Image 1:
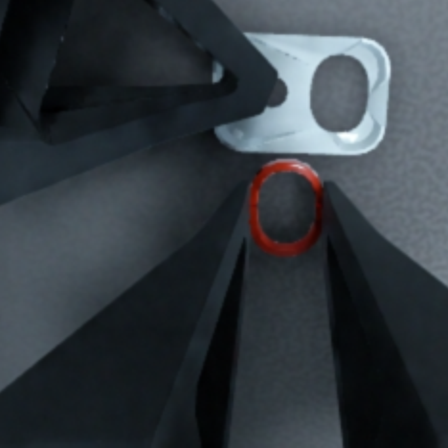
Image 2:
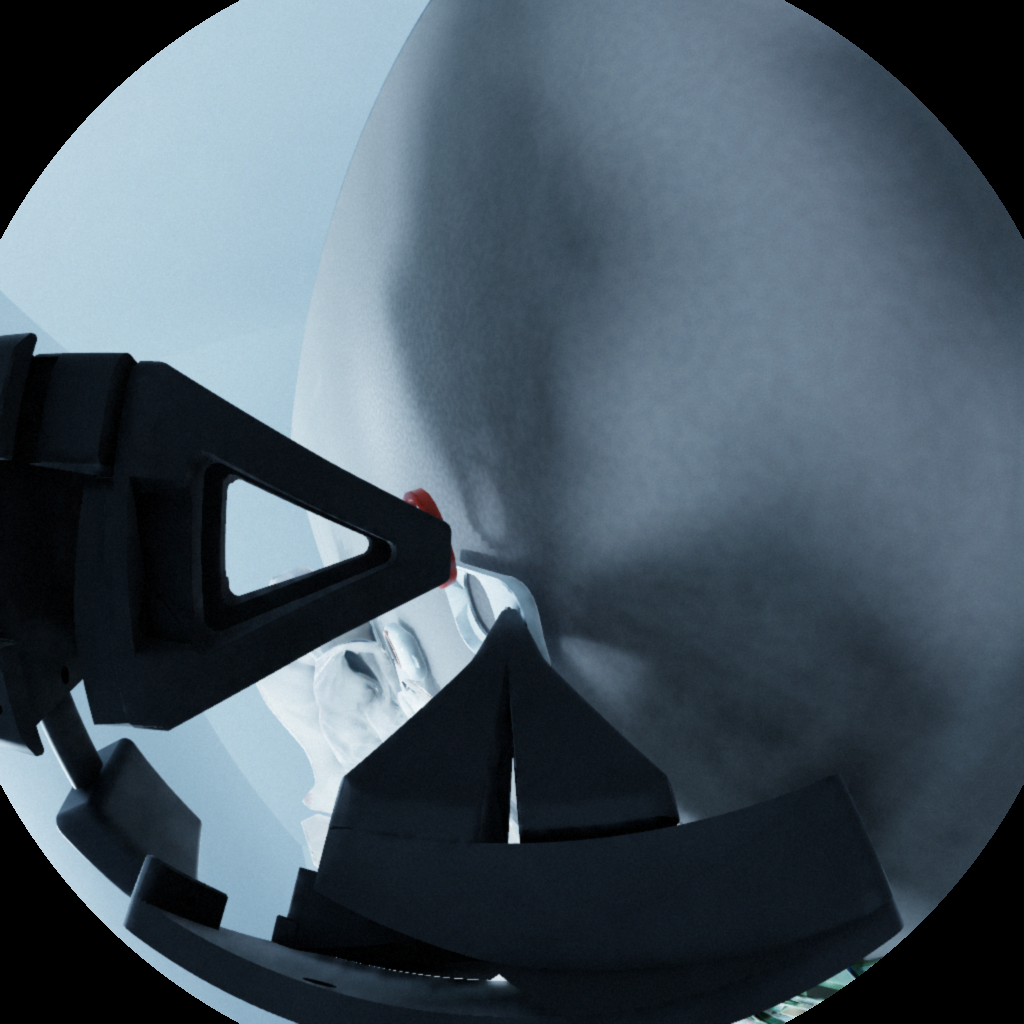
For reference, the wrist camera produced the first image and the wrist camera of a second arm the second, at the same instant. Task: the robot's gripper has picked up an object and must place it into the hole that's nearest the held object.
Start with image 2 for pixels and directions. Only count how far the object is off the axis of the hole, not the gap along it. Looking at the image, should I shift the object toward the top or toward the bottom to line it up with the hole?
Shift it toward the bottom of the image.
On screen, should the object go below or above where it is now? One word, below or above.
below
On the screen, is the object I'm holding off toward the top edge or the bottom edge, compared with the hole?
top
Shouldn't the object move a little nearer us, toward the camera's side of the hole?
No
